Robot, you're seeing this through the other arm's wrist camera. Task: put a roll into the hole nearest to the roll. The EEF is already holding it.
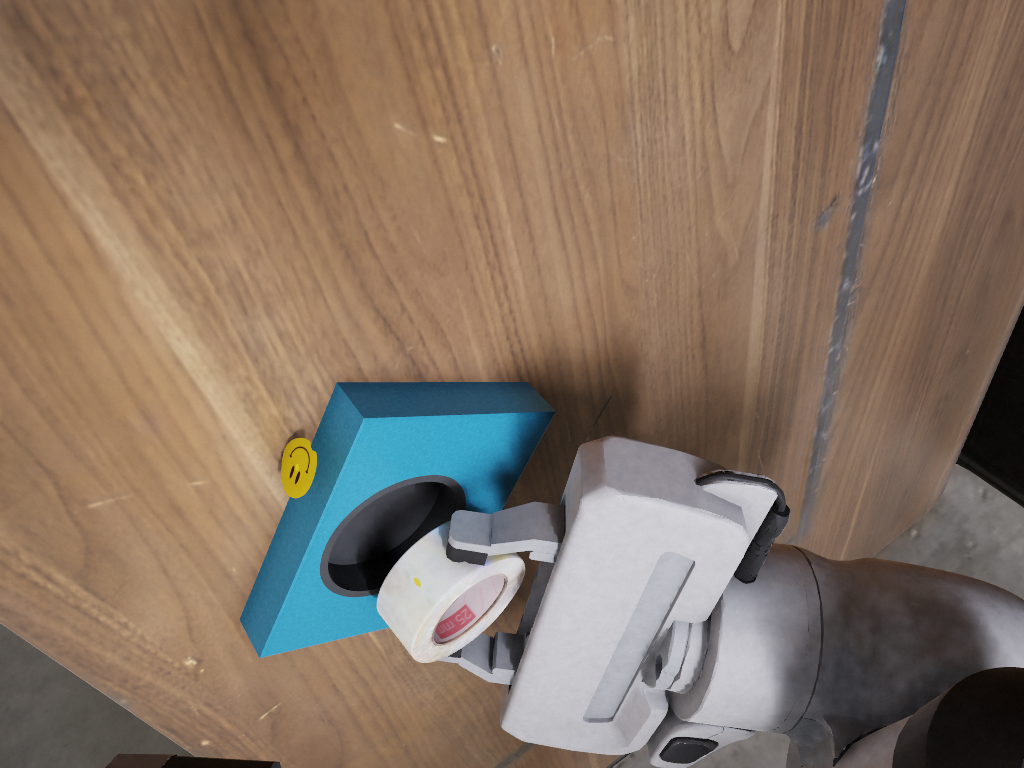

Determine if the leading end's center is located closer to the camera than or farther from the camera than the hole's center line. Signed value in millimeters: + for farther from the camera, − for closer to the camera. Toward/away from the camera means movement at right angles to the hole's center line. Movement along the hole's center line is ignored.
+23
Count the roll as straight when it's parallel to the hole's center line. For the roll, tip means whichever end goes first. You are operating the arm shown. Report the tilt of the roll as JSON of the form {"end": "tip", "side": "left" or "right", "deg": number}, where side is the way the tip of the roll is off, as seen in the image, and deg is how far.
{"end": "tip", "side": "left", "deg": 5}
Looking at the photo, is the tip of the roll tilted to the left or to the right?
To the left.
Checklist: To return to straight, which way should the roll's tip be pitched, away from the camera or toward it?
The tip should be pitched 5° away from the camera.
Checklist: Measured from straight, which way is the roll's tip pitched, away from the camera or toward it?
The tip is pitched 5° toward the camera.
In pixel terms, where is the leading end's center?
[432, 567]
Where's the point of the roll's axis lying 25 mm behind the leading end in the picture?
[465, 605]
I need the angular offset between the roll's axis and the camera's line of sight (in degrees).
66°
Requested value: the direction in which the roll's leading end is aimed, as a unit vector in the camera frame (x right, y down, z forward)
[-0.64, -0.60, 0.48]
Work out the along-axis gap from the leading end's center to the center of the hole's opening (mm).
11 mm
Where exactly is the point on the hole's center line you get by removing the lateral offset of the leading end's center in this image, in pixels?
[407, 555]
